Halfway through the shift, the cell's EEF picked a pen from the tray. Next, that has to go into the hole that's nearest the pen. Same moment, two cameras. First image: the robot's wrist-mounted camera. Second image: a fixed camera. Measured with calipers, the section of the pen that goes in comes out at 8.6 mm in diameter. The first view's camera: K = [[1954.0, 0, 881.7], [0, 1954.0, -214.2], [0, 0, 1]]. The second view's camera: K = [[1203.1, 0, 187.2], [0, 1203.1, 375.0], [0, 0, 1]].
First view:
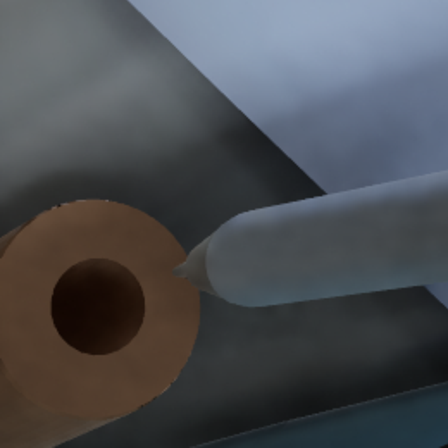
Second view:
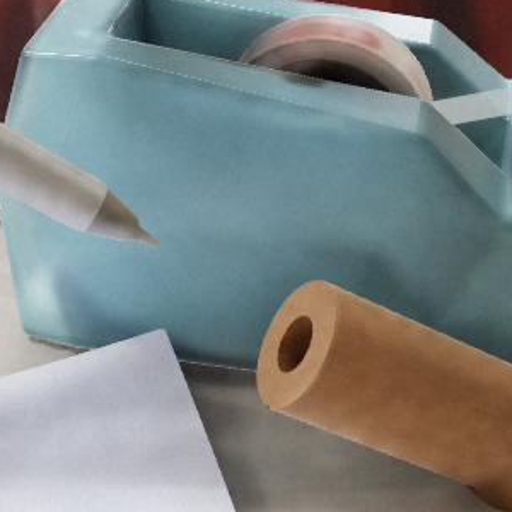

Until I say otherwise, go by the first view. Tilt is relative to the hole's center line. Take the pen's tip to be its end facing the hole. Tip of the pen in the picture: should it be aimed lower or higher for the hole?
lower

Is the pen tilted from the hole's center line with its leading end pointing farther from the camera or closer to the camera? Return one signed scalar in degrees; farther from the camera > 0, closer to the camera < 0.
-1

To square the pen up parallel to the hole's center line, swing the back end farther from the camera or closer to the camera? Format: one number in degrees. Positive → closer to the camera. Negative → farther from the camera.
1

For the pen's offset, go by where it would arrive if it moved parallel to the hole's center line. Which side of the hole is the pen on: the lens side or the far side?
the lens side

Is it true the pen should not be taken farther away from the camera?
No
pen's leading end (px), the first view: (175, 271)
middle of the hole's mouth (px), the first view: (98, 306)
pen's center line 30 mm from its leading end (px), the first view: (376, 238)
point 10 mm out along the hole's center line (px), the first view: (142, 283)
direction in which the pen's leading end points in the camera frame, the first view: [-0.77, 0.24, 0.59]
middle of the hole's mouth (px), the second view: (294, 344)
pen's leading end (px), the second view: (158, 244)
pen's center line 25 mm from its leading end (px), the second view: (11, 162)
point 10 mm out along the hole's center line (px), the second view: (244, 323)
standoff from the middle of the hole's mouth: 30.8 mm
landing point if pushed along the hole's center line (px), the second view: (322, 315)
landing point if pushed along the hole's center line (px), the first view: (33, 345)
